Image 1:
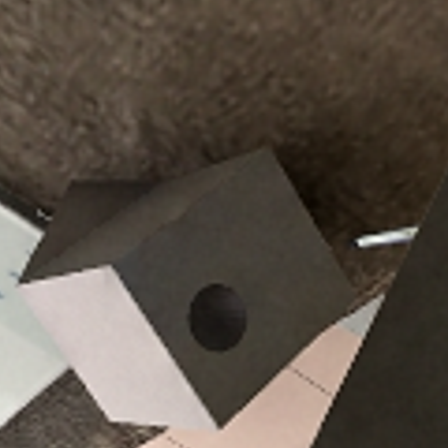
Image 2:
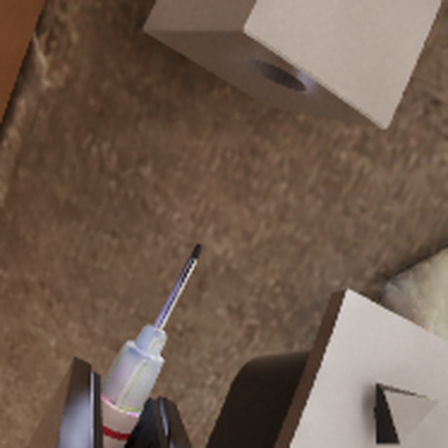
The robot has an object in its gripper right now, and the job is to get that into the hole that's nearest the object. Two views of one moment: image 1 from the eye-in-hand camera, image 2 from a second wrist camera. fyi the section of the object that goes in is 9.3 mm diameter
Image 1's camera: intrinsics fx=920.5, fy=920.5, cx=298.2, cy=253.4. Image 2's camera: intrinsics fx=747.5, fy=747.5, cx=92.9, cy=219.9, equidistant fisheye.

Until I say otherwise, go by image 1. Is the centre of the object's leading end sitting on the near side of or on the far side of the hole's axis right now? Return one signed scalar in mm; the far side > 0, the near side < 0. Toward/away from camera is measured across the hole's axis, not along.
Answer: 4.0

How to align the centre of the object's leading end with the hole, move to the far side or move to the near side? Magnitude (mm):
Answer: near side, 4.0 mm

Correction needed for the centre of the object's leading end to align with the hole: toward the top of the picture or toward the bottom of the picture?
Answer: down

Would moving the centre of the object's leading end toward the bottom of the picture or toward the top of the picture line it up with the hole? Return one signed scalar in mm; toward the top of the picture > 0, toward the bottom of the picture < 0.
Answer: -9.3

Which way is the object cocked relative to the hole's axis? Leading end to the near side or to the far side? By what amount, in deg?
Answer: 0°

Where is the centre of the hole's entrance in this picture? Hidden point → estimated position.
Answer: (218, 318)

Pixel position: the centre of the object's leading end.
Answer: (348, 244)

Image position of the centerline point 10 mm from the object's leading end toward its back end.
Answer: (392, 236)

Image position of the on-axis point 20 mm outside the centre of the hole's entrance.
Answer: (281, 312)

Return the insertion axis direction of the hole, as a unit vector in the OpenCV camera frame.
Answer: [-0.59, 0.10, 0.80]

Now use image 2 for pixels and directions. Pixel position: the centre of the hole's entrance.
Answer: (276, 74)

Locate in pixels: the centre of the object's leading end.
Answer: (200, 243)

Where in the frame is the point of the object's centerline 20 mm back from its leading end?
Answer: (154, 333)

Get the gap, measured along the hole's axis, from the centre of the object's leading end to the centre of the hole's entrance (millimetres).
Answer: 34.5 mm

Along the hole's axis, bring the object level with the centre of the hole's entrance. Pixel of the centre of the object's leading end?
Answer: (277, 87)

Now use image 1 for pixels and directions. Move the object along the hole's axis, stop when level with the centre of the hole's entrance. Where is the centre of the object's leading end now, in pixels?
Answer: (230, 265)
